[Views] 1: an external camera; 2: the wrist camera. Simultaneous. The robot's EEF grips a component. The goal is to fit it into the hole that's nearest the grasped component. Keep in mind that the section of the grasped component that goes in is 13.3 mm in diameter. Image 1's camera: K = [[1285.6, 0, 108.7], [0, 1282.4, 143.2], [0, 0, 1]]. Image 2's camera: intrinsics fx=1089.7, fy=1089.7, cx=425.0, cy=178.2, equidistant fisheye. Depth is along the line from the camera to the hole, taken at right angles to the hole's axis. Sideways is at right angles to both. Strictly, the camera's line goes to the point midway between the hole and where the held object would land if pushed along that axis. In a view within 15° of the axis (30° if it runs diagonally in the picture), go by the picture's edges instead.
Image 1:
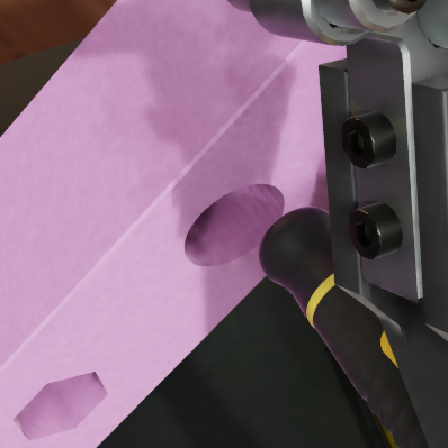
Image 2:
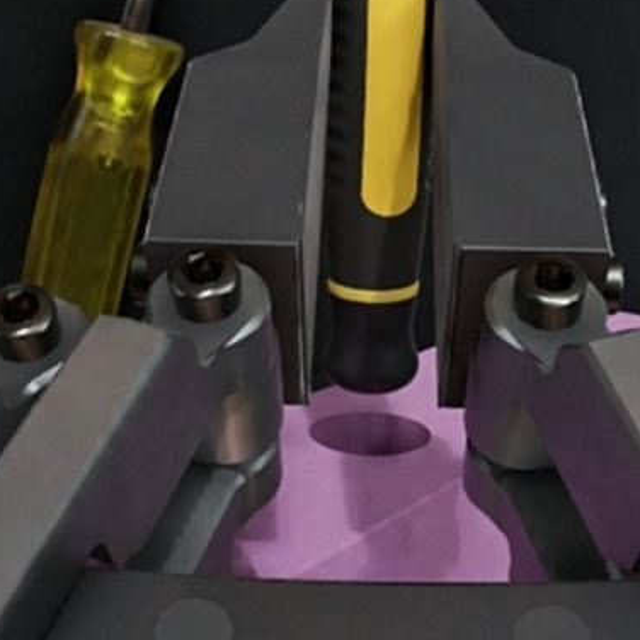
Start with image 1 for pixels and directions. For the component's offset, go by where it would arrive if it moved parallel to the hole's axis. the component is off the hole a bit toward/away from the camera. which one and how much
toward, 7.8 mm

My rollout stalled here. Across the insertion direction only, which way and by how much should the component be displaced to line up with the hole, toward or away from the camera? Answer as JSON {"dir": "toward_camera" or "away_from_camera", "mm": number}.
{"dir": "away_from_camera", "mm": 7.8}

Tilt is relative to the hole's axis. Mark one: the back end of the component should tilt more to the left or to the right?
left

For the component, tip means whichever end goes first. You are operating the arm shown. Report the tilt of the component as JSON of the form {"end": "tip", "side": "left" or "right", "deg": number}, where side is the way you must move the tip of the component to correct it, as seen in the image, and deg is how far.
{"end": "tip", "side": "right", "deg": 3}

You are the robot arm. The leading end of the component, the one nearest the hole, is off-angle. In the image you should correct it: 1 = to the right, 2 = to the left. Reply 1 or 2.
1

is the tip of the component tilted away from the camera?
yes

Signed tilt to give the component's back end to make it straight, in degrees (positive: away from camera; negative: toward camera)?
+3°

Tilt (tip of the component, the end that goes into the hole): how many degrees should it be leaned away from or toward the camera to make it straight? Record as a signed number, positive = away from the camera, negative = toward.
-3°

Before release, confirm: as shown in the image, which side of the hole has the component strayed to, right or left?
Right

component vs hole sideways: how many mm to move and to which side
5.9 mm, left

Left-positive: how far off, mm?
-5.9 mm
